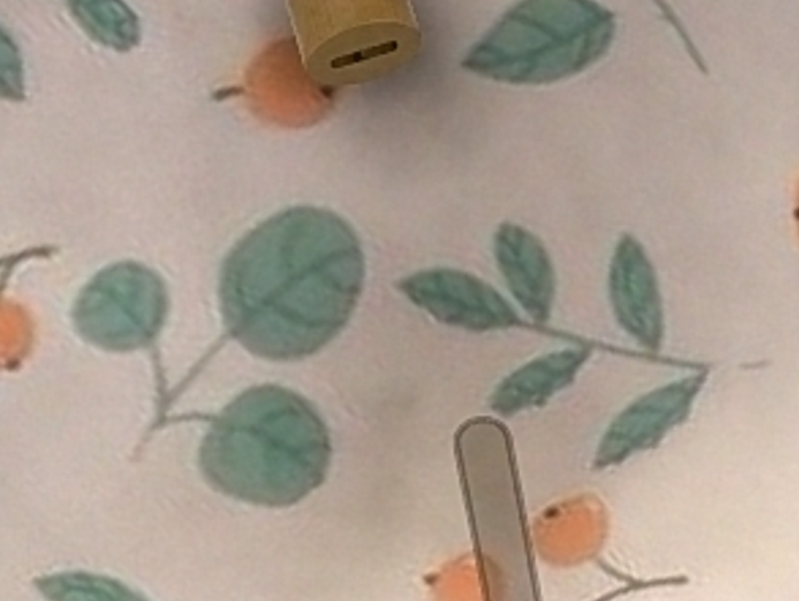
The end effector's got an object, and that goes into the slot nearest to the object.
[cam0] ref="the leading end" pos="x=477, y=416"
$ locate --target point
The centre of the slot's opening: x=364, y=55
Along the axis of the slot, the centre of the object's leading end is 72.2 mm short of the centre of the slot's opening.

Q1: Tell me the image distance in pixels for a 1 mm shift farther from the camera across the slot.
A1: 2.5

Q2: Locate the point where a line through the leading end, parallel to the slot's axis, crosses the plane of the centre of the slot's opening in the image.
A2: x=370, y=69

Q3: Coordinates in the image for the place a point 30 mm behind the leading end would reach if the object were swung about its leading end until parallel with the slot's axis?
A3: x=525, y=576

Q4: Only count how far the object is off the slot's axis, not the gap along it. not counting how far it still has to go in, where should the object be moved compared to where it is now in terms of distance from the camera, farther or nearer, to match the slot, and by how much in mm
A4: nearer, 6.6 mm

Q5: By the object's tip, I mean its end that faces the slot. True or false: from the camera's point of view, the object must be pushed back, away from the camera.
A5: False

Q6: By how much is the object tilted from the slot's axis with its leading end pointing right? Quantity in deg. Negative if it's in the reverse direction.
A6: 5.9

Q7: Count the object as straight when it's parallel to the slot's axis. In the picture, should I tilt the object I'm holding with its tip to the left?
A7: Yes

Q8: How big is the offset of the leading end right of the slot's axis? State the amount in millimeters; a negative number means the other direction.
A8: 0.4

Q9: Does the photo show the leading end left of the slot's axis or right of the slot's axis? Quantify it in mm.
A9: right, 0.4 mm

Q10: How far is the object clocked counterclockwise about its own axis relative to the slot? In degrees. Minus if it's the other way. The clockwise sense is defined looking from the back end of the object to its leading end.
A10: -8.2

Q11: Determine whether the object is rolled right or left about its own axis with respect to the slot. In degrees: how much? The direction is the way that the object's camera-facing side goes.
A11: right, 8.2°

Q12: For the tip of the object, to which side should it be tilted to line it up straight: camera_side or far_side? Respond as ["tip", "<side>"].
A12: ["tip", "camera_side"]

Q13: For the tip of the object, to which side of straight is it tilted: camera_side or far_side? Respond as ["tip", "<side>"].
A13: ["tip", "far_side"]
